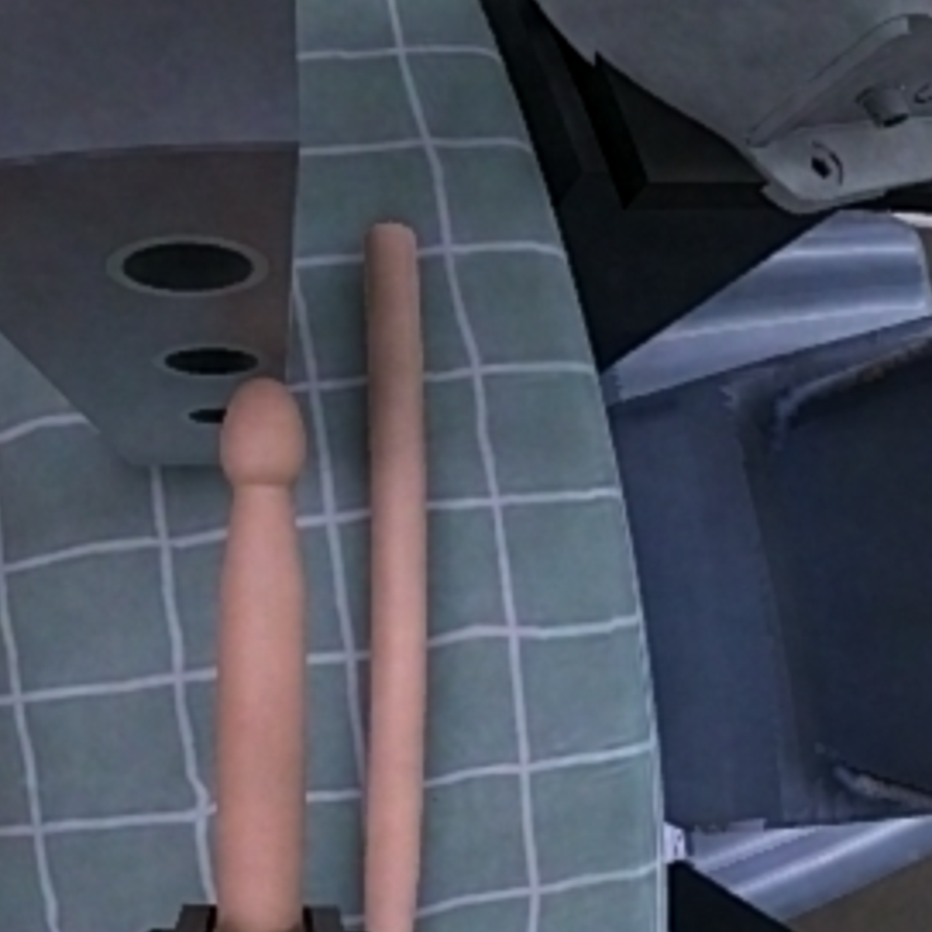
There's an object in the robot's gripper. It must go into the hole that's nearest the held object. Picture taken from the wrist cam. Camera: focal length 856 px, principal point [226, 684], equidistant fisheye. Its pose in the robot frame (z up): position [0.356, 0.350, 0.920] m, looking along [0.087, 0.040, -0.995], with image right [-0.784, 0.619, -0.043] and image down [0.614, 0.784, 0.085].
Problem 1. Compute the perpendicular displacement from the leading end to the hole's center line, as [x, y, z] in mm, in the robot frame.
[6.6, -5.3, 2.0]
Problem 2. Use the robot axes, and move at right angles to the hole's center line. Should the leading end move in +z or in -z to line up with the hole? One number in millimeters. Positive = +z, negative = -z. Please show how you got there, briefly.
Move right ≈ -8.5 mm, along [-0.78, 0.62, -0.03]
Move away from the camera ≈ -1.8 mm, along [0.03, -0.02, -1.00]
z: -8.5 × -0.03 + -1.8 × -1.0 = 2.1 mm
=> +2.1
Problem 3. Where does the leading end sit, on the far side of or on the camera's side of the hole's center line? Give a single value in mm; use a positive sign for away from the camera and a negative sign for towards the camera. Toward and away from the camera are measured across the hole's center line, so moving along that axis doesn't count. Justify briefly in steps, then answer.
Leading end at [263, 379], hole at [211, 362]
Gap along the axis ≈ 2.4 mm
Pushed straight in, it lands at [263, 365]
Its miss has a component of 3.0 px away from the camera
Scale that way ≈ 1.68 px/mm
Offset = 3.0 / 1.68 = 1.8 mm
=> +1.8
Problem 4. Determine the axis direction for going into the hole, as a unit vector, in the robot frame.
[-0.62, -0.78, 0.00]
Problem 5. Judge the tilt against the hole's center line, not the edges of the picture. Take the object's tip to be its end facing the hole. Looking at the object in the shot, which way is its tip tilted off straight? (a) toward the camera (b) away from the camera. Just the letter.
a
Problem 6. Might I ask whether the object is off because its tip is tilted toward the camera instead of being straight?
Yes
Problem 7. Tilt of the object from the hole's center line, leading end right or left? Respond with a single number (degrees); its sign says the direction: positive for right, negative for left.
0
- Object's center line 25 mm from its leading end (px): [262, 527]
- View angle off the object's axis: 77°
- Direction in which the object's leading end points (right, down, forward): [0.00, -0.99, -0.12]
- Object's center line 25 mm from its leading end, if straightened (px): [262, 526]
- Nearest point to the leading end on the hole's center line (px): [211, 376]
